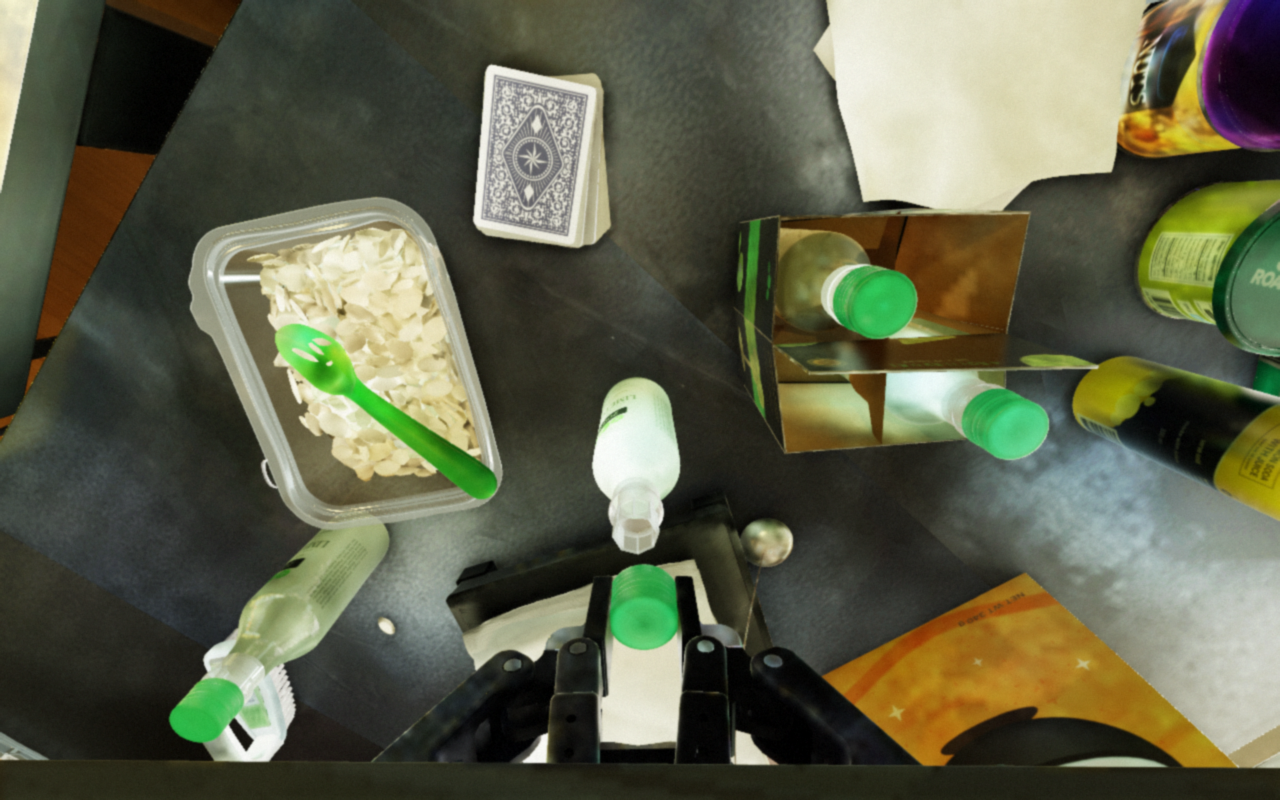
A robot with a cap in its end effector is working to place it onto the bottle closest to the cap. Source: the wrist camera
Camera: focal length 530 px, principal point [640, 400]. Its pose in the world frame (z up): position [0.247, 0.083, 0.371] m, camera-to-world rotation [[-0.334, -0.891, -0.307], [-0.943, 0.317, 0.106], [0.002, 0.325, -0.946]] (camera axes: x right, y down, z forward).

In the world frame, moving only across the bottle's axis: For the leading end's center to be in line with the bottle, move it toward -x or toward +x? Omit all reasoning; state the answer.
+x
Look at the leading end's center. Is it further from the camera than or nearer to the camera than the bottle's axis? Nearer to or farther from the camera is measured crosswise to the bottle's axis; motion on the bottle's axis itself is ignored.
Further
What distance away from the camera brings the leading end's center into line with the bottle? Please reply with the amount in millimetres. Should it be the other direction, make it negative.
-5.5
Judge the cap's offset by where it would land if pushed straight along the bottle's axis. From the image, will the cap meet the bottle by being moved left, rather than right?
Yes
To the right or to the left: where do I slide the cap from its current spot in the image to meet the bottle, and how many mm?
To the left, 3.2 mm
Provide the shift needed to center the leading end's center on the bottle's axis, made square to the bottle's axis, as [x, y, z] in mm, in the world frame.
[6.2, 1.2, 0.0]
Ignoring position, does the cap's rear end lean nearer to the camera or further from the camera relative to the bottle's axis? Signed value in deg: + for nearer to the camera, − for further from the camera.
0
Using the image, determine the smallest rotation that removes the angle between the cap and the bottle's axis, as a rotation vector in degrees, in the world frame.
[1, 0, 0]
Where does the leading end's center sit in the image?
[643, 589]
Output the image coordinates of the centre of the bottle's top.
[635, 534]
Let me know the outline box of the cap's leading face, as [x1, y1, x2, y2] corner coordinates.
[611, 562, 676, 616]
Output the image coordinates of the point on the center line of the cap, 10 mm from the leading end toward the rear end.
[643, 608]
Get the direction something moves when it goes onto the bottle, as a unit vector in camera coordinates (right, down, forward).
[0.00, -0.33, 0.95]
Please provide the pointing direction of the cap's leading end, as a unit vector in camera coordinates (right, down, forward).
[0.01, -0.33, 0.95]
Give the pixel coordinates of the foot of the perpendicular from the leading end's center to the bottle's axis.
[635, 577]
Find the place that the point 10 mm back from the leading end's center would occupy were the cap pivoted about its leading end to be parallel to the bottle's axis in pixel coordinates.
[644, 608]
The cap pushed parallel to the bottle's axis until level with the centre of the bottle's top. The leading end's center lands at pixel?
[643, 545]
